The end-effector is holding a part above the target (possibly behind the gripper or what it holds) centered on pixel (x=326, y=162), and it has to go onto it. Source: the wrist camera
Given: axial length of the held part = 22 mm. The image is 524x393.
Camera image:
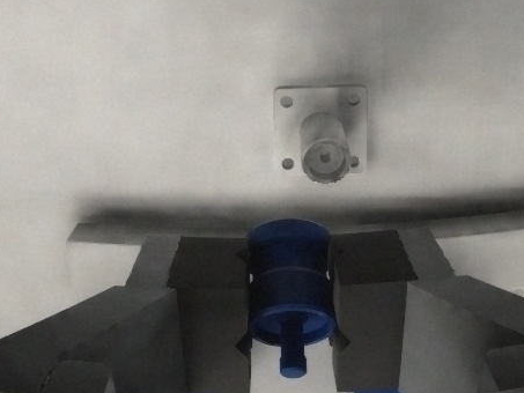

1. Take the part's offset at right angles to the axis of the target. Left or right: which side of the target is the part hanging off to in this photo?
left
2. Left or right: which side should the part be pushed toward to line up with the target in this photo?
right
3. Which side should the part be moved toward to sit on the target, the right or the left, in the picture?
right
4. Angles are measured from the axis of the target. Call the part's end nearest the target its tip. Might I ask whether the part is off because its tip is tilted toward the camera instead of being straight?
Yes
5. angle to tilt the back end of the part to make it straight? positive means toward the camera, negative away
+24°
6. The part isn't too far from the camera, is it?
Yes, it is.
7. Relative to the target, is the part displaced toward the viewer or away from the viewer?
Away from the viewer
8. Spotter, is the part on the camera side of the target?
No
